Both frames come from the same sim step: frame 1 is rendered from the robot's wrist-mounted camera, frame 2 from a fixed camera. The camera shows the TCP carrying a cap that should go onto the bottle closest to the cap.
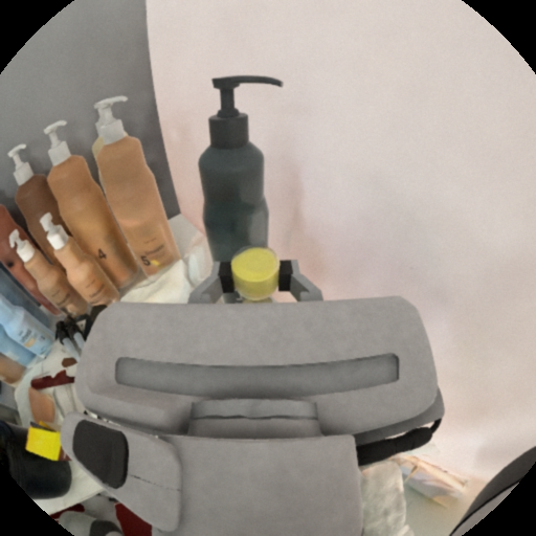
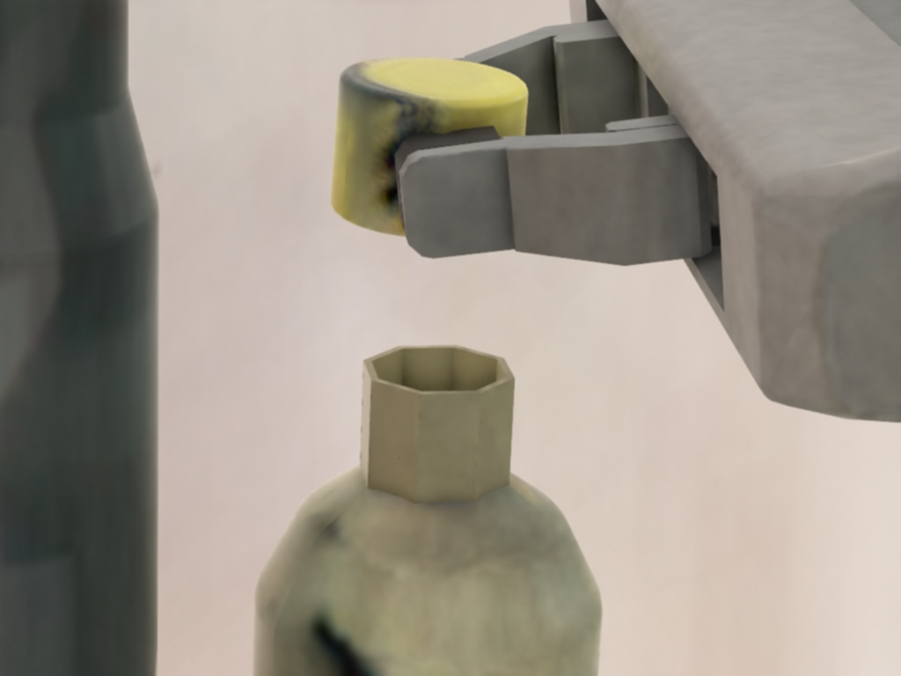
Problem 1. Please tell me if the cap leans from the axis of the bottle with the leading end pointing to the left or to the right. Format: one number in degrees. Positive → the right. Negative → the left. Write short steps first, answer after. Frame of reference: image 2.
Leading end at [424, 213]
20 mm back along its center line: [431, 104]
If it were straight, that would be at [428, 104]
The difference has a component of 3.8 px to the right
At about 5.66 px/mm, that's 3.8 / 5.66 = 0.7 mm
Its upper end leans asin(0.7 / 20) = 2° that way, so its leading end points to the left
Answer: -2
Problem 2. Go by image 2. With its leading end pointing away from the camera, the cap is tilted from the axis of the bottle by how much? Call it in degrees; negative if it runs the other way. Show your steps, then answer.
Leading end at [424, 213]
20 mm back along its center line: [431, 104]
If it were straight, that would be at [428, 104]
The difference has a component of 0.2 px nearer to the camera
At about 1.35 px/mm, that's 0.2 / 1.35 = 0.1 mm
Its upper end leans asin(0.1 / 20) = 0° that way
Answer: 0
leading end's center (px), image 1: [256, 281]
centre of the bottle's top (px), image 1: [257, 305]
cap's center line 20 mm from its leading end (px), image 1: [255, 265]
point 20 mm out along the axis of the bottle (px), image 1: [257, 292]
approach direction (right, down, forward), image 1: [-0.02, 0.64, 0.77]
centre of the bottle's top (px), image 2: [438, 368]
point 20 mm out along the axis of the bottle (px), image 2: [442, 264]
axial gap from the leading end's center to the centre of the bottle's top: 29.7 mm
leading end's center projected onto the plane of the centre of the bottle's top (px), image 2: [418, 369]
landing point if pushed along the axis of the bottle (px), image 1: [257, 301]
